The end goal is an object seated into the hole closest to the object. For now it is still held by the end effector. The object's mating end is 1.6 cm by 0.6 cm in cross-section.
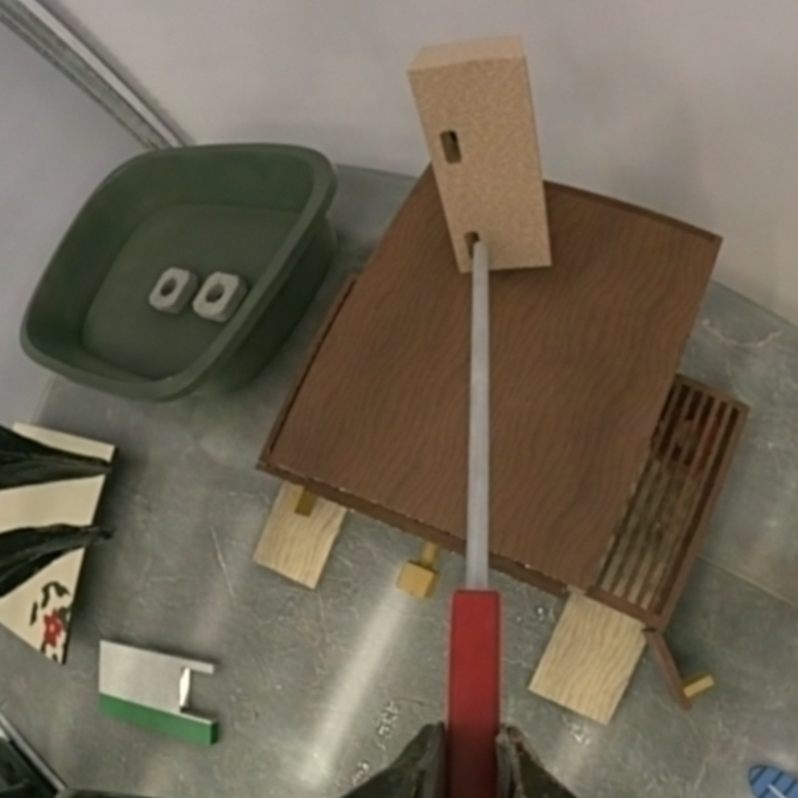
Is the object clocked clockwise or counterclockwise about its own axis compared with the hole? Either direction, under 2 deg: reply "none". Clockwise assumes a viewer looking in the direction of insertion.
Clockwise
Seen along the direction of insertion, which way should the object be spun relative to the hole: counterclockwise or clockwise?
It should be spun counterclockwise.
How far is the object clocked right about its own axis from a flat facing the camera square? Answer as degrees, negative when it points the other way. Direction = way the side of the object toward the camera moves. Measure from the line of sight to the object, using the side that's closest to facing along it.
-0.6
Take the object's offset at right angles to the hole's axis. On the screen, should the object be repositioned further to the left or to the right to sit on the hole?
It should be repositioned further to the left.
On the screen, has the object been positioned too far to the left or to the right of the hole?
It has been positioned too far to the right.
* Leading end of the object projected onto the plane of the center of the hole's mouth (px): (481, 242)
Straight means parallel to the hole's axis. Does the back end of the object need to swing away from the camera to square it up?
No
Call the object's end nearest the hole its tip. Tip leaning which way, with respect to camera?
Toward the camera.
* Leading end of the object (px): (480, 255)
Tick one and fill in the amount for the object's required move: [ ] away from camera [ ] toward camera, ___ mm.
Away from camera, 2 mm
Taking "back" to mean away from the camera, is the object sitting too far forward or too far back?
too far forward
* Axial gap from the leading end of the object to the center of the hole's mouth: 12 mm
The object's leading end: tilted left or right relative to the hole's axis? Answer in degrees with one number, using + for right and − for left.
-1.6
